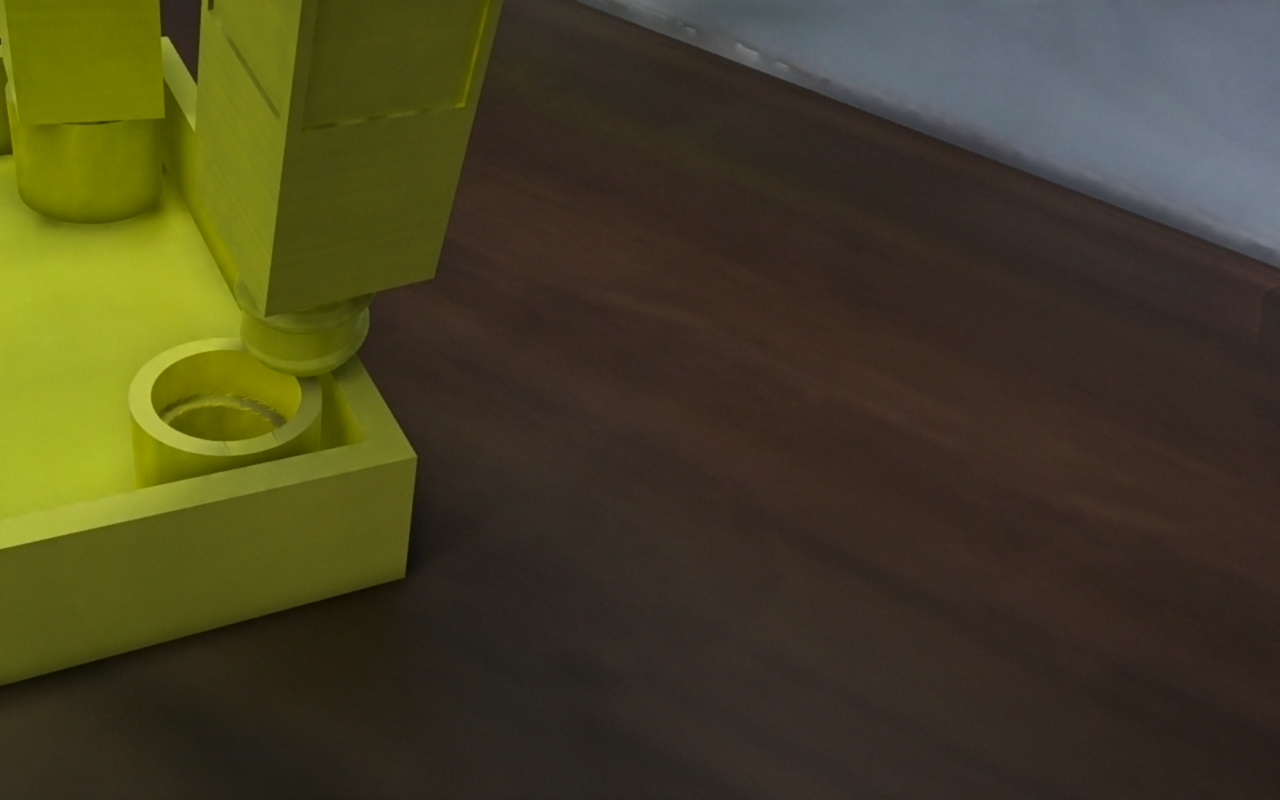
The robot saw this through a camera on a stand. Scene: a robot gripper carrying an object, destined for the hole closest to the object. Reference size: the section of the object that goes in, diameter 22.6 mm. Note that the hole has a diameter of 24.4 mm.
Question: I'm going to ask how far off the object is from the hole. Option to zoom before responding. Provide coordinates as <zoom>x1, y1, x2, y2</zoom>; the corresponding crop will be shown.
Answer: <zoom>0, 0, 710, 710</zoom>
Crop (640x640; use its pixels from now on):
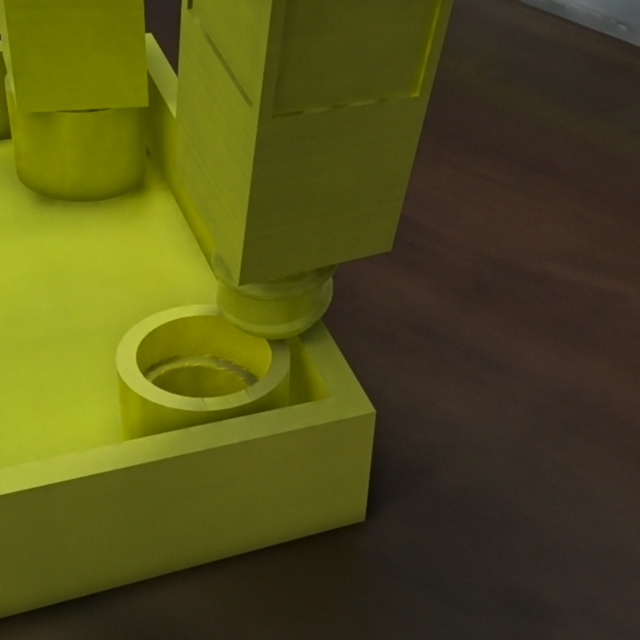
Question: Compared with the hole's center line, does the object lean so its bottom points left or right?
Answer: Left
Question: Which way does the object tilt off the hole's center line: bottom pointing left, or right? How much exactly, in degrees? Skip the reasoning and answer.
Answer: Left, 4 degrees
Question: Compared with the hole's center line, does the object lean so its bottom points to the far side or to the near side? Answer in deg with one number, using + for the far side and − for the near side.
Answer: +11
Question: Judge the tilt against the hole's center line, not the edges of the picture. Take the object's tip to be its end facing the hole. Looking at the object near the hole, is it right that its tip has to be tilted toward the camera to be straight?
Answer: Yes
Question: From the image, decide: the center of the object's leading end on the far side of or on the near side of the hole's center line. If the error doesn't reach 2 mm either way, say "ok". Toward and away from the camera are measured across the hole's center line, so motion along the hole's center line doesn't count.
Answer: Far side
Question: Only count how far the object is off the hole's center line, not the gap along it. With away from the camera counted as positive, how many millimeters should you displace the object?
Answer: -11.6 mm
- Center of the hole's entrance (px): [204, 354]
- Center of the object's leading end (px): [268, 302]
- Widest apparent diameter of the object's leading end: 106 px
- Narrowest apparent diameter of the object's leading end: 77 px
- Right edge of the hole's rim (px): [272, 355]
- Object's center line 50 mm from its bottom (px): [297, 107]
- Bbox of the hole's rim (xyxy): [136, 315, 271, 398]
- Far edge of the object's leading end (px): [268, 265]
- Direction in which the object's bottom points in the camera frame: [-0.29, 0.63, 0.72]
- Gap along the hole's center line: 4.0 mm
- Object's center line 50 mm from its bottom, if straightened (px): [274, 73]
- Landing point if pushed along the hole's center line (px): [268, 318]
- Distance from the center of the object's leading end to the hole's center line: 16.7 mm
